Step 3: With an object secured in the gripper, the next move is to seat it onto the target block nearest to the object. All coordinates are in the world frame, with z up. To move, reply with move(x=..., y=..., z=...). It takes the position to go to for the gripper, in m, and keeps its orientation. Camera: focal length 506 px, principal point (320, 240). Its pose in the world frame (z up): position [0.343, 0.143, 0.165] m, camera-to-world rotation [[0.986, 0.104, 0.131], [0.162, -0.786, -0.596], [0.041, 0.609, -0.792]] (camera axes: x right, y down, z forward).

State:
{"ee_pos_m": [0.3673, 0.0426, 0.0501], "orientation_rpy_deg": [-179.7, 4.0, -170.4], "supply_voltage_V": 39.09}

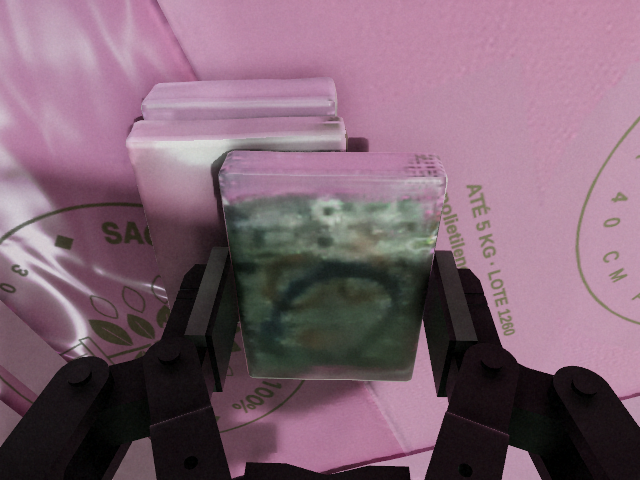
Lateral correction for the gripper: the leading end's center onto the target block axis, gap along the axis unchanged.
move(x=0.3415, y=0.0446, z=0.0501)

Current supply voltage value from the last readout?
39.09 V
